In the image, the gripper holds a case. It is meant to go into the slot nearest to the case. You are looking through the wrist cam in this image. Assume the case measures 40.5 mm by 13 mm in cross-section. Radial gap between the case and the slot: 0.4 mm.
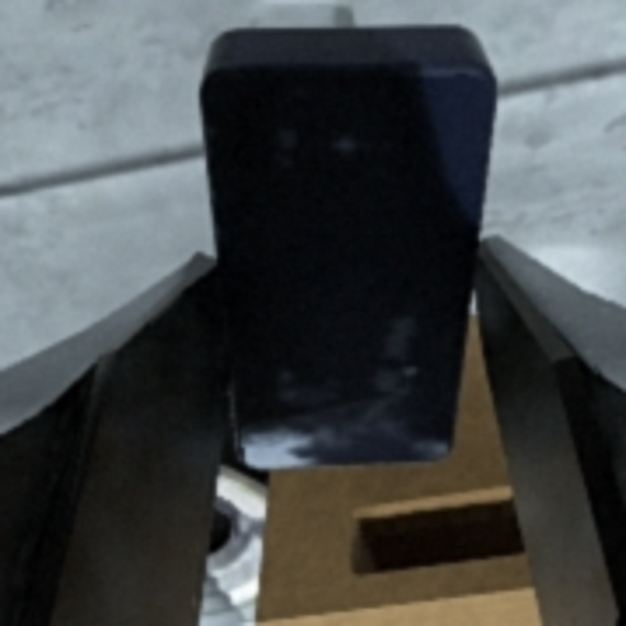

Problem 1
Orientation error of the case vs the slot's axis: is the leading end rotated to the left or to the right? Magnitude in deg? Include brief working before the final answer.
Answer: Leading end at (344, 438)
50 mm back along its center line: (346, 244)
If it were straight, that would be at (264, 249)
The difference has a component of 78.0 px to the right
At about 6.2 px/mm, that's 78.0 / 6.2 = 12.6 mm
Its back end leans asin(12.6 / 50) = 15° that way, so its leading end points to the left
So: Left, 15 deg
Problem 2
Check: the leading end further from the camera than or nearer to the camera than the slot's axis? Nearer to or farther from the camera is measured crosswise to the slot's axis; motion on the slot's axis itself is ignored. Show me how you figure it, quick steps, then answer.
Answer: Leading end at (344, 438), slot at (449, 528)
Gap along the axis ≈ 27.0 mm
Pushed straight in, it lands at (377, 517)
Its miss has a component of 40.1 px further from the camera
Scale that way ≈ 4.68 px/mm
Offset = 40.1 / 4.68 = 8.6 mm
So: Further
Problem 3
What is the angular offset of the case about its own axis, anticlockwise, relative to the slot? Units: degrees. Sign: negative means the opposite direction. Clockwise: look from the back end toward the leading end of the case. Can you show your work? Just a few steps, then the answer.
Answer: Across its leading end, its midline runs from (247, 441) to (440, 434)
Matched to the slot, that would run from (247, 436) to (441, 439)
So it's rolled about 3° anticlockwise
So: 3
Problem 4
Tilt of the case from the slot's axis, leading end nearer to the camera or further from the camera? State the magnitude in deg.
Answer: Further, 5 deg
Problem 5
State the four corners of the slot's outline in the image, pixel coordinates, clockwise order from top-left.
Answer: (351, 509), (544, 481), (559, 549), (350, 576)
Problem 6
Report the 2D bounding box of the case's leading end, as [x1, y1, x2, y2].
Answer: [245, 405, 446, 473]
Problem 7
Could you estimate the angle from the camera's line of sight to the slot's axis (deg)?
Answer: 31 deg
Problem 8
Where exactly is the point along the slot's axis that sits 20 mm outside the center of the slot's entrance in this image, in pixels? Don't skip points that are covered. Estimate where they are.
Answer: (428, 469)
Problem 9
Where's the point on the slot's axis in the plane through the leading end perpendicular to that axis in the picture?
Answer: (420, 446)
